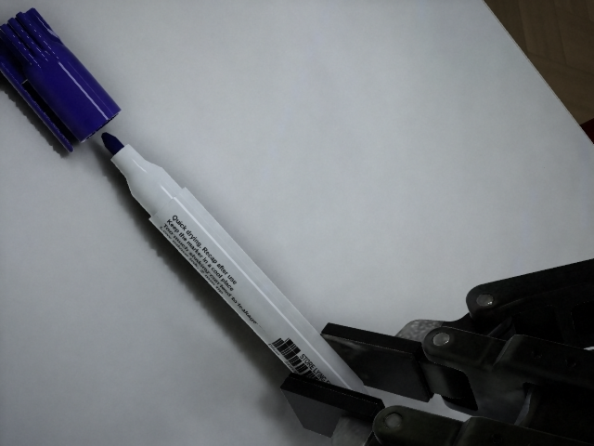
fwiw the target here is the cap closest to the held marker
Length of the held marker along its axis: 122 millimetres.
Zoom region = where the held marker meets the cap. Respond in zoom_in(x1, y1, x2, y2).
zoom_in(30, 90, 160, 220)
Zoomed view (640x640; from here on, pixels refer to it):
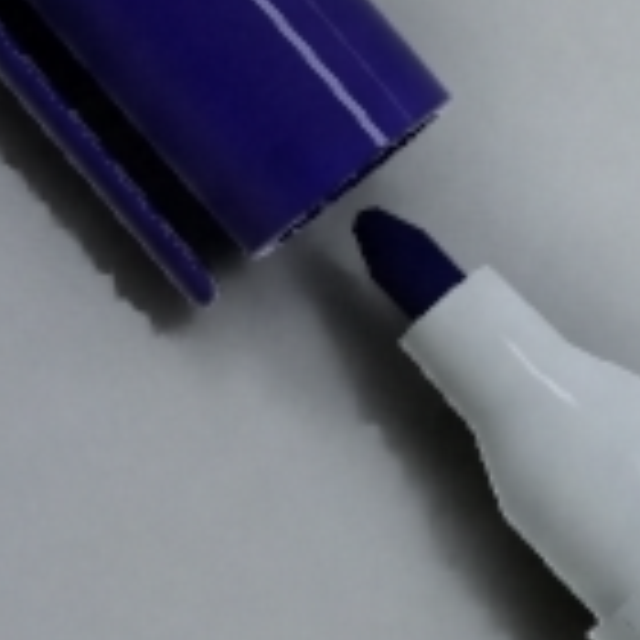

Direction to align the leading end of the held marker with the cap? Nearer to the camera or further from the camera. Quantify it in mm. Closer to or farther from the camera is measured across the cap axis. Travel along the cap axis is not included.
Unclear from this view: probably between 14.0 mm nearer and 15.0 mm further. I'd look again from closer, or from another side.

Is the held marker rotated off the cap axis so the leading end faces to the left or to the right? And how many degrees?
2° left

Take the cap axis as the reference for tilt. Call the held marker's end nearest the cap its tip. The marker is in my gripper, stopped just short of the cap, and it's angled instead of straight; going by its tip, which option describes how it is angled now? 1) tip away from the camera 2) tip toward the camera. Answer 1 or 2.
1

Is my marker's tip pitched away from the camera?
Yes.
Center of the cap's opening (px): (354, 180)
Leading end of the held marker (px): (358, 211)
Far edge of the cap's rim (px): (357, 183)
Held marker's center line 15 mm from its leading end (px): (527, 394)
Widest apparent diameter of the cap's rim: 217 px
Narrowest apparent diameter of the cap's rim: 9 px
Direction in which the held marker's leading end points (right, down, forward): [-0.66, -0.74, -0.17]
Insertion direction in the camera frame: [-0.61, -0.76, -0.24]
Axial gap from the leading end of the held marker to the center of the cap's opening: 1.5 mm
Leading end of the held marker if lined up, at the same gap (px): (371, 199)
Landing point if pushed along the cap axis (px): (341, 192)
